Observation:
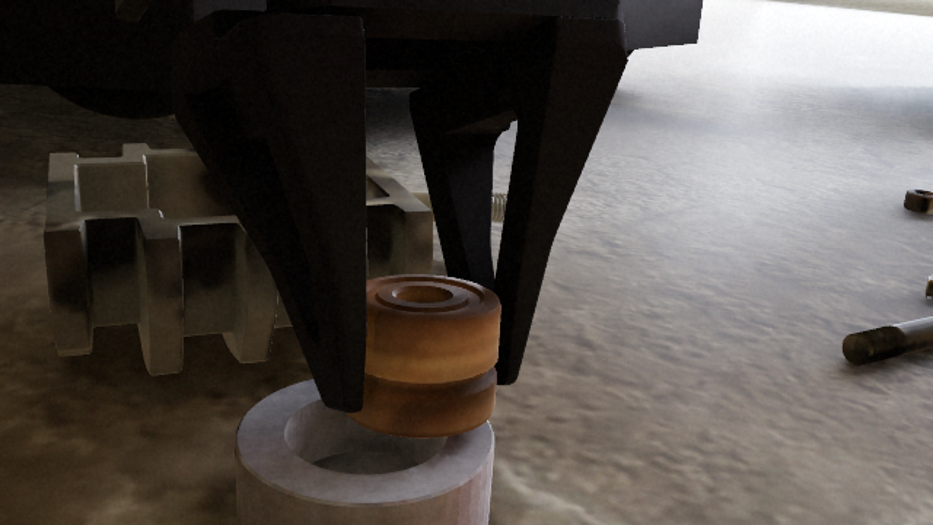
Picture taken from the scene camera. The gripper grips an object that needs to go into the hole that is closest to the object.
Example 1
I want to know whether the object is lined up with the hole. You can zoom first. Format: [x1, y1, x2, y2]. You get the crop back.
[160, 55, 630, 525]
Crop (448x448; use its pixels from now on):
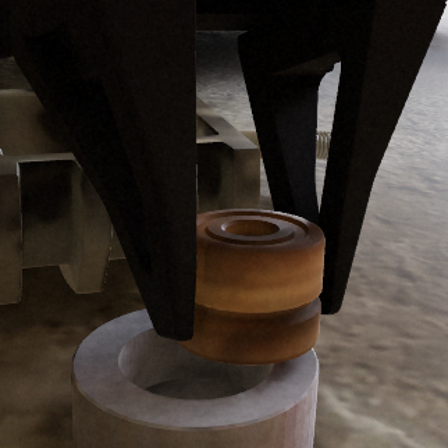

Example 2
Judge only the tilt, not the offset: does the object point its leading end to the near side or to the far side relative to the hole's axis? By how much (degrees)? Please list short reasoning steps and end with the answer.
If it were straight, the object would be seen about 62° from end-on
It's seen about 66° from end-on
Its rear end leans 66 - 62 = 4° to the far side, so its leading end points to the near side
Answer: 4 degrees to the near side

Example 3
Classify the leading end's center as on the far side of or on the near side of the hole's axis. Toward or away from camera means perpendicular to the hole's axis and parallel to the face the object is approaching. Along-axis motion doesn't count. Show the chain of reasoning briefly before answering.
Leading end at (246, 336), hole at (197, 357)
Gap along the axis ≈ 2.7 mm
Pushed straight in, it lands at (245, 346)
Its miss has a component of 12.0 px to the far side
Scale that way ≈ 2.19 px/mm
Offset = 12.0 / 2.19 = 5.5 mm
Answer: far side

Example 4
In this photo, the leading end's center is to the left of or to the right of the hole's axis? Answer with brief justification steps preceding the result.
Leading end at (246, 336), hole at (197, 357)
Gap along the axis ≈ 2.7 mm
Pushed straight in, it lands at (245, 346)
Its miss has a component of 48.4 px right
Scale that way ≈ 4.4 px/mm
Offset = 48.4 / 4.4 = 11.0 mm
Answer: right

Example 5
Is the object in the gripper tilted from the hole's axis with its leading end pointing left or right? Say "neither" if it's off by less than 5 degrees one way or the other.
neither

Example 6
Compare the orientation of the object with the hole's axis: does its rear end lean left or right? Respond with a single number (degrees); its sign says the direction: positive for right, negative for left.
0

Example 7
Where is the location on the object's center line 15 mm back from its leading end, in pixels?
(248, 275)

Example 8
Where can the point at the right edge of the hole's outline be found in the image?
(274, 359)

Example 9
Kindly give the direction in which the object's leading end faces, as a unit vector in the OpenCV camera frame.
[-0.05, 0.97, 0.26]
